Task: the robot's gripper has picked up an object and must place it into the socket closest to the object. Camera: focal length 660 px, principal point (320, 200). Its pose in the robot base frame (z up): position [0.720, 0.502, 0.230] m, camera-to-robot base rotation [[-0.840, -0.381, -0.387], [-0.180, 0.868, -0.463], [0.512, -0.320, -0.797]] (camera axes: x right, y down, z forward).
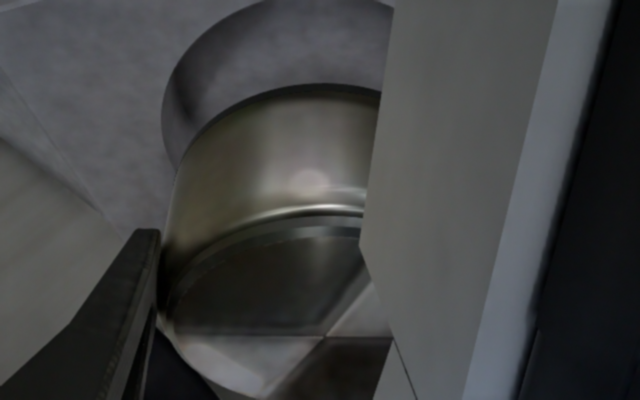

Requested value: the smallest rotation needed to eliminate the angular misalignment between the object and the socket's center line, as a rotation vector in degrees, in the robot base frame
[2, 0, -1]
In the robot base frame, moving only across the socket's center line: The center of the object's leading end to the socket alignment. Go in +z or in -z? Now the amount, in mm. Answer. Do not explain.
12.5 mm +z
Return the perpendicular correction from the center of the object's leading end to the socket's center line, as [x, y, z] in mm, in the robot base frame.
[9.5, -5.0, 12.5]
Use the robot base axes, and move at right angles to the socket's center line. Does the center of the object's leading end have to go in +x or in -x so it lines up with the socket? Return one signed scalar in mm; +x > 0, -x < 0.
9.5
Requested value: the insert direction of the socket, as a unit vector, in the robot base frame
[0.00, -0.93, -0.37]
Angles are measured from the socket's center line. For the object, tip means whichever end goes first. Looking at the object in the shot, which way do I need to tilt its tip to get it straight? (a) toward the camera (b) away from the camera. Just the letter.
b
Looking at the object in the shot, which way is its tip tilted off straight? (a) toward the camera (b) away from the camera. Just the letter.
a
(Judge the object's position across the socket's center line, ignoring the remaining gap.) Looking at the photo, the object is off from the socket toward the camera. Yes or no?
No
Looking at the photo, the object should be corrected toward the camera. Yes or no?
Yes
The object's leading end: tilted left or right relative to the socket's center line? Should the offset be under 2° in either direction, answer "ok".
ok
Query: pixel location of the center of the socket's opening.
(317, 137)
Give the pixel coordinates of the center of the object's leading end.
(321, 202)
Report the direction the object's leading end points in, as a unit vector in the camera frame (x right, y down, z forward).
[-0.02, -0.71, 0.70]
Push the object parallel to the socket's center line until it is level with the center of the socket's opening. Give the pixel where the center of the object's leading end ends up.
(320, 189)
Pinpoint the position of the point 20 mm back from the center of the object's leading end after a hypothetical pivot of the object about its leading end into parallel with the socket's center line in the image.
(323, 264)
